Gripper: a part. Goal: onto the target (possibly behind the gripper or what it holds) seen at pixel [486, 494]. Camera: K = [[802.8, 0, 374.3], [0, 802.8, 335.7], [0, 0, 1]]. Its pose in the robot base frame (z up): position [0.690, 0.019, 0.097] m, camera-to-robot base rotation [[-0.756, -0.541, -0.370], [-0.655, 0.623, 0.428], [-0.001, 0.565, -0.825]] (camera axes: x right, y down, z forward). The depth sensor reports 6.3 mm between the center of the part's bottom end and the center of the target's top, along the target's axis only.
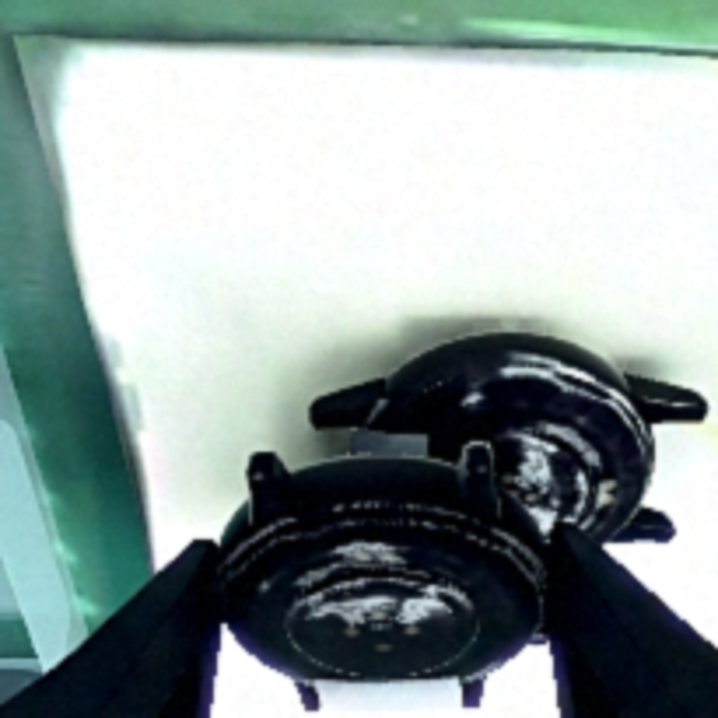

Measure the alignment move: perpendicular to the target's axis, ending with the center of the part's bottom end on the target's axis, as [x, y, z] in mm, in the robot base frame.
[-8.0, -13.4, 0.0]
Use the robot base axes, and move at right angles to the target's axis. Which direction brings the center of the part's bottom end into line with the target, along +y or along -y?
-y
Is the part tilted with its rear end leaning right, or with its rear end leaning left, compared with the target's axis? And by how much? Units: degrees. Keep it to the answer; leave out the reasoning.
1° left
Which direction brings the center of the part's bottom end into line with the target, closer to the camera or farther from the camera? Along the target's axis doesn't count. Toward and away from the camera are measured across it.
Closer
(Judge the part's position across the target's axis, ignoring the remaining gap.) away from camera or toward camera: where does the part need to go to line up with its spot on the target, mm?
toward camera, 3 mm
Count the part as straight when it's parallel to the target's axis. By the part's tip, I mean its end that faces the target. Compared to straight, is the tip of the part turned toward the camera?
Yes
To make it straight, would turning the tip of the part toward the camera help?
No
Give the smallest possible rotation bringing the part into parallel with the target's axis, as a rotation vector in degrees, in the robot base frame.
[4, 3, 0]
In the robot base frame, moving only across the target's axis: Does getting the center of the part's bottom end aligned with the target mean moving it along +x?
No
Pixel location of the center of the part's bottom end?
[382, 552]
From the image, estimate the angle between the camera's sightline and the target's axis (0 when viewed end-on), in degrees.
46
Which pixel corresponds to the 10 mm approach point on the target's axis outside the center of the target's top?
[494, 549]
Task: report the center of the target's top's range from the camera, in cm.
11.8 cm
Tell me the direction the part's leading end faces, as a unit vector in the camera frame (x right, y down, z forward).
[0.01, -0.63, 0.77]
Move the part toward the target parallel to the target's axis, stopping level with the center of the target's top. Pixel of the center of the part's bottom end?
[382, 518]
